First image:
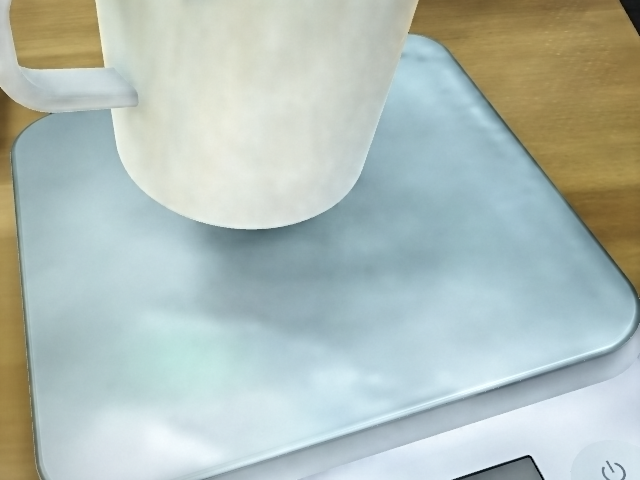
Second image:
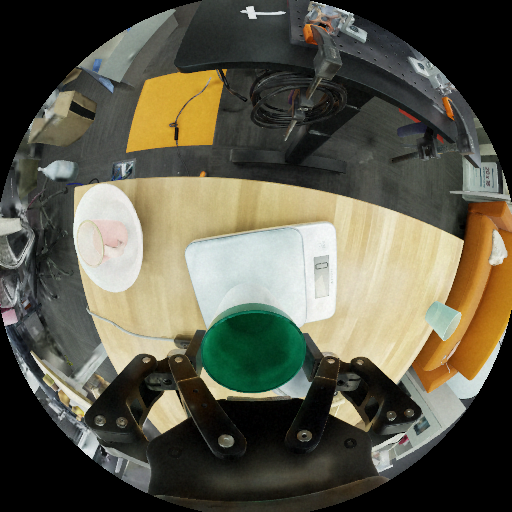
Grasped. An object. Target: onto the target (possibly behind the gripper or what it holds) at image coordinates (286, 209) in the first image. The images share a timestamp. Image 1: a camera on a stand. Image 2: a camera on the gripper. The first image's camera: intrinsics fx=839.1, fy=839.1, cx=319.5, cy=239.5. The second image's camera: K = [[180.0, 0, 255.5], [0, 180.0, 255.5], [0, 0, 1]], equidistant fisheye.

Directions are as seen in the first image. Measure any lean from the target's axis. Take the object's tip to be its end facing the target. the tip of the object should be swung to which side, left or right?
right
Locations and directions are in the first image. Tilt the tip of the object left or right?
Right
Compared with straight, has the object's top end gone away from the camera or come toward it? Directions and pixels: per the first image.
Toward
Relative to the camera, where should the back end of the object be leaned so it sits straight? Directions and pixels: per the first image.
Away from the camera
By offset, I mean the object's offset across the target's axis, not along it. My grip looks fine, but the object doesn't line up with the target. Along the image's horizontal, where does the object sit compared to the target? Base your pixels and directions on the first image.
To the left of it.
